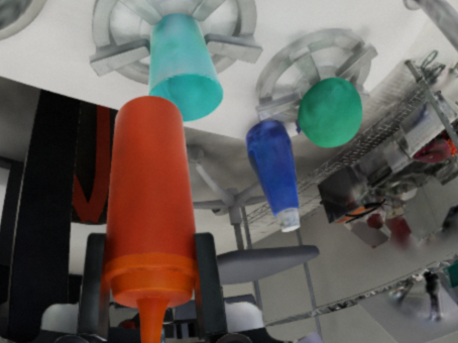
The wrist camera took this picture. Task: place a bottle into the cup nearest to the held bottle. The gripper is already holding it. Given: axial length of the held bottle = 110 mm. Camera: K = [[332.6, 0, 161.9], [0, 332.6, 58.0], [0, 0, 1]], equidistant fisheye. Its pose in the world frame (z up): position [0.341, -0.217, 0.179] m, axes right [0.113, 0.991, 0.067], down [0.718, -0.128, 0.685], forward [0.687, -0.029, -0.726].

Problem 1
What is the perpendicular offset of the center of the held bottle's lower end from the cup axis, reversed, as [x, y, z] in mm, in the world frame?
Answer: [23.6, 21.3, 0.0]

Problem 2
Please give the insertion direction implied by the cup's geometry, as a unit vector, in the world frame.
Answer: [0.00, 0.00, -1.00]

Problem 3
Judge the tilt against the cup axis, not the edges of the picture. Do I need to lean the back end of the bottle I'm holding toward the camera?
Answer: No.

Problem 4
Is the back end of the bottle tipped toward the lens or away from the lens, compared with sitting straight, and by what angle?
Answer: Toward the lens, 14°

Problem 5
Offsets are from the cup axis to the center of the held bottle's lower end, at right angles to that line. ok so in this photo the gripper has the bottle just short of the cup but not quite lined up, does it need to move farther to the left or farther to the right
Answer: farther to the right

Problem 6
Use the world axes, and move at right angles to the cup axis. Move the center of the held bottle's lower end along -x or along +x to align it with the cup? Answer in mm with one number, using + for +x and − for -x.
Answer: 23.6

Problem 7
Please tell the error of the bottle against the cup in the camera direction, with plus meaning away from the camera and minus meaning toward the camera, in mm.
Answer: -22.8 mm

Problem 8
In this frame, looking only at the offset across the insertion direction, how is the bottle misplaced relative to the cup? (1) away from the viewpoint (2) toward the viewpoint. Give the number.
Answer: 2
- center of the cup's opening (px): [185, 99]
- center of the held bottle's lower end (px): [148, 121]
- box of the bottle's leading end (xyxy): [115, 94, 182, 145]
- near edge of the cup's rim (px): [184, 74]
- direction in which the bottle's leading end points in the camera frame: [-0.07, -0.48, 0.87]
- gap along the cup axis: 30.4 mm
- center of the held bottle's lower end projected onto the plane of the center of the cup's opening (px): [146, 79]
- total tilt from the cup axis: 14 degrees
